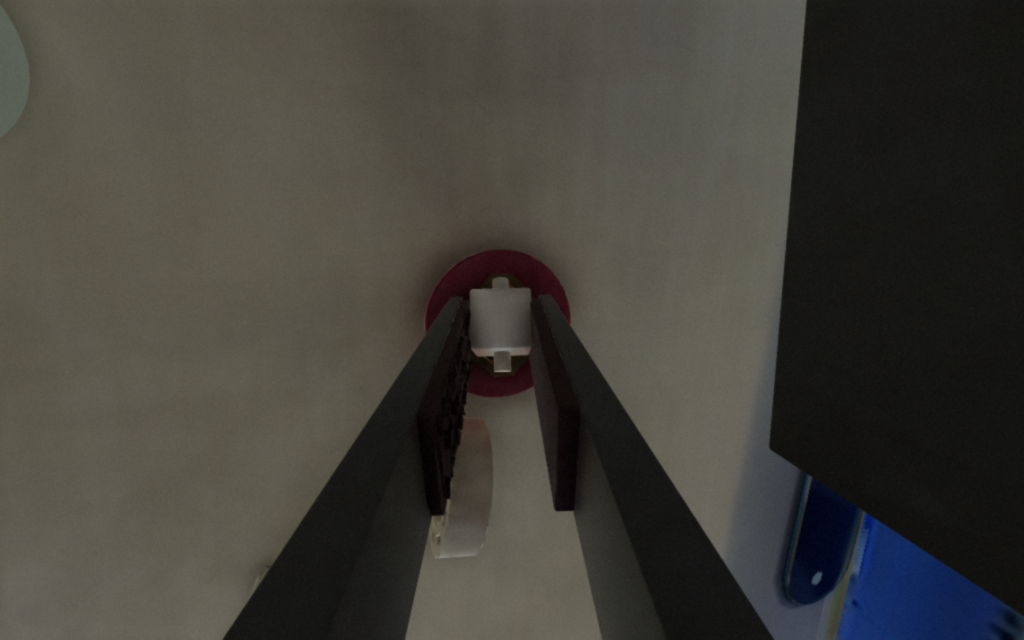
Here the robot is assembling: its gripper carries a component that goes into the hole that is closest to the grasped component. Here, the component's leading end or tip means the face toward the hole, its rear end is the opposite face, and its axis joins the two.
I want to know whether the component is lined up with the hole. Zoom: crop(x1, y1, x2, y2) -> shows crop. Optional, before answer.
crop(410, 250, 560, 400)
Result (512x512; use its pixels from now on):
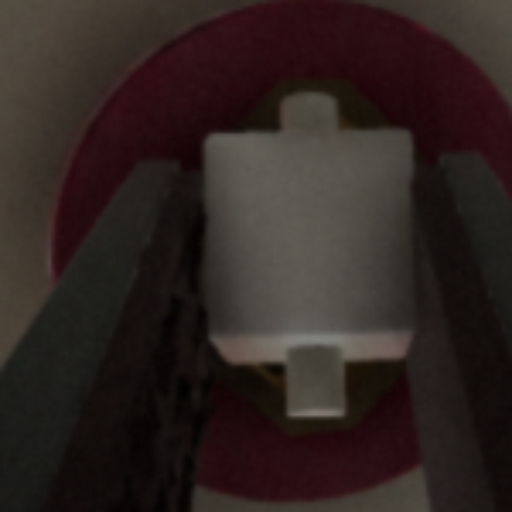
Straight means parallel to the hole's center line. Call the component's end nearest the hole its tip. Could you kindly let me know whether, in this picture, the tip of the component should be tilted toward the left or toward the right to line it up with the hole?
The tip should be tilted toward the left.
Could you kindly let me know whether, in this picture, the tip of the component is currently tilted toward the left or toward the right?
The tip is tilted toward the right.
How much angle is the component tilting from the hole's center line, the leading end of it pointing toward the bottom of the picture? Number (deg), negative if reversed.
24
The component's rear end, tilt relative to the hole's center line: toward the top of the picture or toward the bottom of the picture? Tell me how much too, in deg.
24° up
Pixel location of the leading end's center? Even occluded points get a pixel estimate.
[313, 273]
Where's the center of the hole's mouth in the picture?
[317, 260]
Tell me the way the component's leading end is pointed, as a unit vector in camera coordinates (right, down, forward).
[-0.01, 0.24, 0.97]
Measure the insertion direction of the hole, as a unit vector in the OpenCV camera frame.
[-0.29, -0.16, 0.94]
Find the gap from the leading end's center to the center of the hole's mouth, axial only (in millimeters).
6.9
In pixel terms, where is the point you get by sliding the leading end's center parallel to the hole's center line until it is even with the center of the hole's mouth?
[296, 260]
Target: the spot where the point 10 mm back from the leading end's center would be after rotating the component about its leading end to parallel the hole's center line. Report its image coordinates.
[343, 295]
